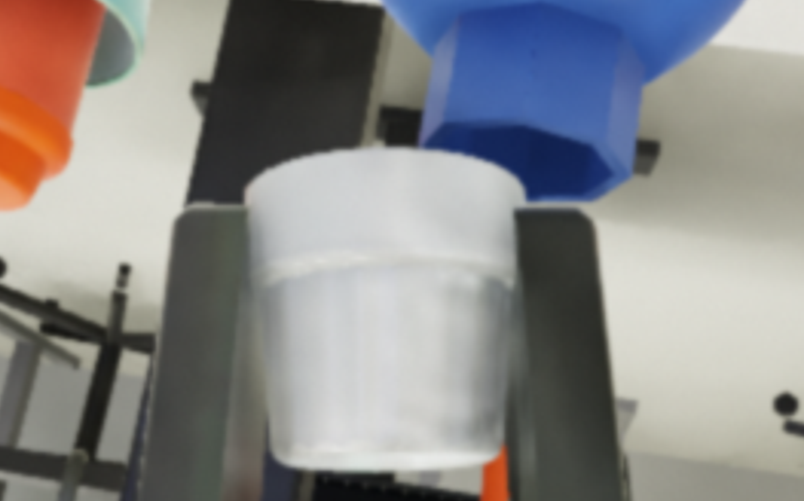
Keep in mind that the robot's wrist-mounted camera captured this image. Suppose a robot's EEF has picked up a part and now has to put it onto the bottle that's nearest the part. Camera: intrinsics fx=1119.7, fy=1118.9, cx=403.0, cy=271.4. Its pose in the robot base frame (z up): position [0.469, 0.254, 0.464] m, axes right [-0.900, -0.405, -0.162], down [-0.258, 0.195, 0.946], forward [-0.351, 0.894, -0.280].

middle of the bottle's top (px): [523, 165]
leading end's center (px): [384, 195]
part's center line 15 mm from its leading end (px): [385, 361]
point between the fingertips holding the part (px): [386, 260]
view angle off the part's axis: 70.8 degrees
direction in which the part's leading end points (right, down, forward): [-0.01, -0.96, 0.26]
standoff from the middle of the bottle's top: 5.8 mm
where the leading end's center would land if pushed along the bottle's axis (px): [395, 136]
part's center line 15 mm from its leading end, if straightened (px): [355, 358]
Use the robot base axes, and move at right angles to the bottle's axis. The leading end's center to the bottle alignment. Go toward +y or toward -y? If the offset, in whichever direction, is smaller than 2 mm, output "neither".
-y
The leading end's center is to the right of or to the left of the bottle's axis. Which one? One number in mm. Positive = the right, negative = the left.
-11.9
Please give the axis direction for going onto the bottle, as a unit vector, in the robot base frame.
[0.00, 0.00, -1.00]
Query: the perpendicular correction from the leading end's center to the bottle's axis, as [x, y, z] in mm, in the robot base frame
[-11.7, -2.8, 0.0]
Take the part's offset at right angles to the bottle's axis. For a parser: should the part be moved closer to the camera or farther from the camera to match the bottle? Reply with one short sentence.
It should be moved farther from the camera.
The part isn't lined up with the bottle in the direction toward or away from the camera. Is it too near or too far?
Too near
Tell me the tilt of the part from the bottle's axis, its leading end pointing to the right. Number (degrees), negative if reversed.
-9.9
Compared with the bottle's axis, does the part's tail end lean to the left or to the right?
right
